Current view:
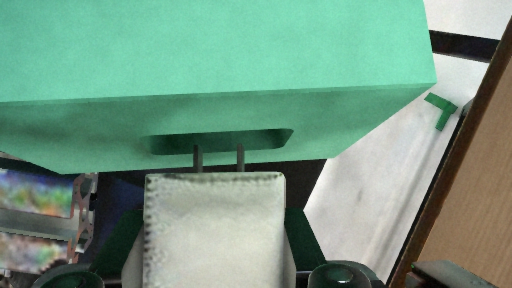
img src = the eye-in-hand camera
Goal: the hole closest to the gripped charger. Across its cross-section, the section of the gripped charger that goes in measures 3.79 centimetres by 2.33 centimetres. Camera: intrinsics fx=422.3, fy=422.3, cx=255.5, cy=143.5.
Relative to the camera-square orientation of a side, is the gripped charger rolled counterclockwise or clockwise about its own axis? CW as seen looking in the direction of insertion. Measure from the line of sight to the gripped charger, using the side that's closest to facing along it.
Counterclockwise
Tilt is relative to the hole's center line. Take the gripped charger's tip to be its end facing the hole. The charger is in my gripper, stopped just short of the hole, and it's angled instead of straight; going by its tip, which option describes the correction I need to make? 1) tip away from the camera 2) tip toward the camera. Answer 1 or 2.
1
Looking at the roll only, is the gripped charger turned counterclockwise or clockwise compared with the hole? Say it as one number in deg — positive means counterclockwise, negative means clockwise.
+11
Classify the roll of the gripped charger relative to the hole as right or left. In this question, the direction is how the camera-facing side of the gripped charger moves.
Left
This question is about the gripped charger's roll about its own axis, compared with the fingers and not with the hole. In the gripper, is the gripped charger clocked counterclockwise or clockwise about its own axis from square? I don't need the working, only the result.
Counterclockwise
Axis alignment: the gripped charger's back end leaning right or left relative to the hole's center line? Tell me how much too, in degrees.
Left, 4°
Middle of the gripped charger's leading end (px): (219, 145)
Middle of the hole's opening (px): (218, 143)
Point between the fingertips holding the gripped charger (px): (214, 237)
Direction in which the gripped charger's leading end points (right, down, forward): [0.00, -0.99, 0.17]
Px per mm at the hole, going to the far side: 0.7
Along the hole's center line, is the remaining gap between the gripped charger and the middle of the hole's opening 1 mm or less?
Yes
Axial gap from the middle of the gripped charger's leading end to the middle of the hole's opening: 1 mm
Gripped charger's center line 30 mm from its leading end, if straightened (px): (225, 251)
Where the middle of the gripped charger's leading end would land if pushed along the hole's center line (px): (219, 142)
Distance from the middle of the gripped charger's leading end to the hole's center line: 1 mm
